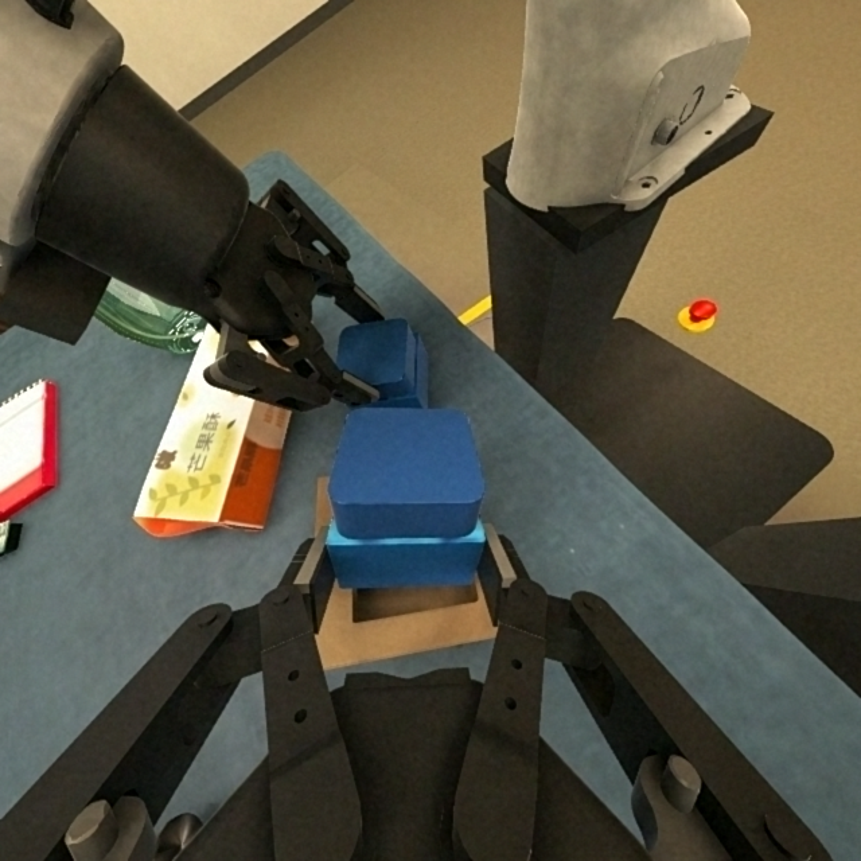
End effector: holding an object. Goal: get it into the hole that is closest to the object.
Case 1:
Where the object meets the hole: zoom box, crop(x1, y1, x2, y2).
crop(300, 410, 560, 670)
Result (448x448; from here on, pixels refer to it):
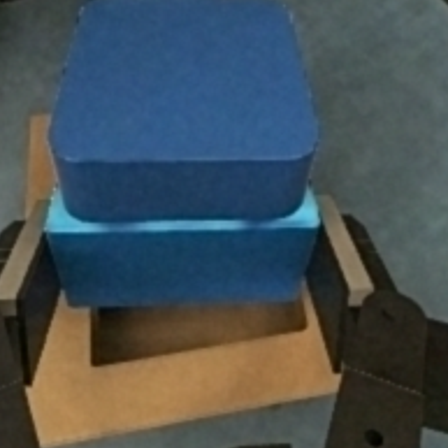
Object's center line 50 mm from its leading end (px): [185, 90]
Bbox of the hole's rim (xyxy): [88, 131, 309, 368]
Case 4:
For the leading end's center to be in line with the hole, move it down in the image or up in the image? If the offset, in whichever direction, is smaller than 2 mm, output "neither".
Down
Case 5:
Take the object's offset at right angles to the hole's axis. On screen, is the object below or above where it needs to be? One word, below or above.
above
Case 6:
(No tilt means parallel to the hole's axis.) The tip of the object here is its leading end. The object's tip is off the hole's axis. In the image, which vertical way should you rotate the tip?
Up
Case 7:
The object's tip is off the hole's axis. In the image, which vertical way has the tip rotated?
Down
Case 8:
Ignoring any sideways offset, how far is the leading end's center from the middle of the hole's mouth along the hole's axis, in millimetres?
Unclear when looking along the axis: probably 5 to 25 mm. A side view would settle it.
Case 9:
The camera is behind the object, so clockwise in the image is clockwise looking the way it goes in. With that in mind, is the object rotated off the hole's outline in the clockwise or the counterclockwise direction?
It's rotated off in the clockwise direction.
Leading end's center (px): [185, 202]
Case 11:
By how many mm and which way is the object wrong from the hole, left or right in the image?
1.6 mm left
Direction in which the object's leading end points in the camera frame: [-0.05, 0.78, 0.62]
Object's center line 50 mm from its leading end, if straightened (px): [180, 138]
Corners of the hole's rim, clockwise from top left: [88, 153], [267, 131], [309, 329], [89, 368]
